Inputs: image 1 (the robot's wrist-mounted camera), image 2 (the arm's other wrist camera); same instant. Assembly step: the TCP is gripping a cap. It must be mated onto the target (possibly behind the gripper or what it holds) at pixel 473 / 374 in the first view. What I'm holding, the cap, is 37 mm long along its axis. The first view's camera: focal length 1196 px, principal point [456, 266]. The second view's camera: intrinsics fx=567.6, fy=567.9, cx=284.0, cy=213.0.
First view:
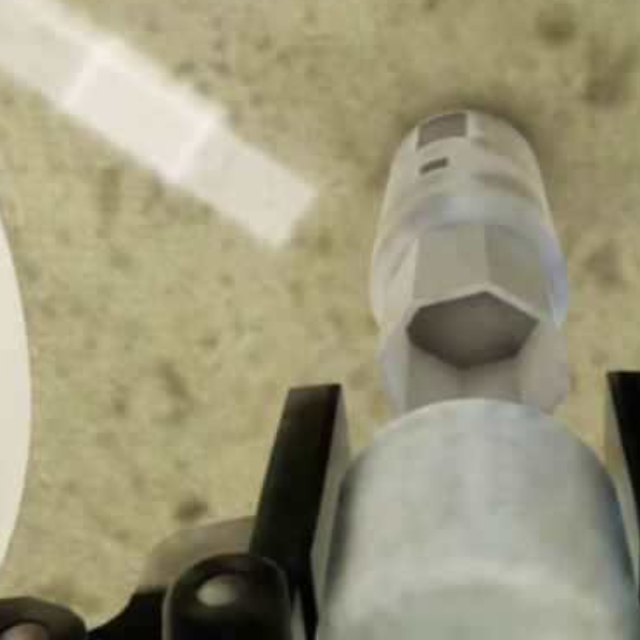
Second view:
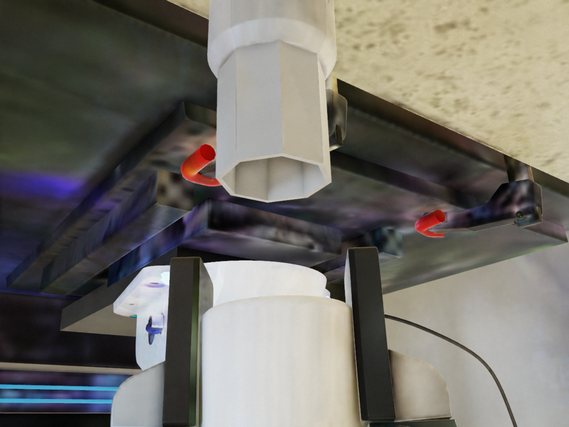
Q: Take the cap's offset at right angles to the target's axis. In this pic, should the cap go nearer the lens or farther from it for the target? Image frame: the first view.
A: Nearer

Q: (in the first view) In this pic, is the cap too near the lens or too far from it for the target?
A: Too far
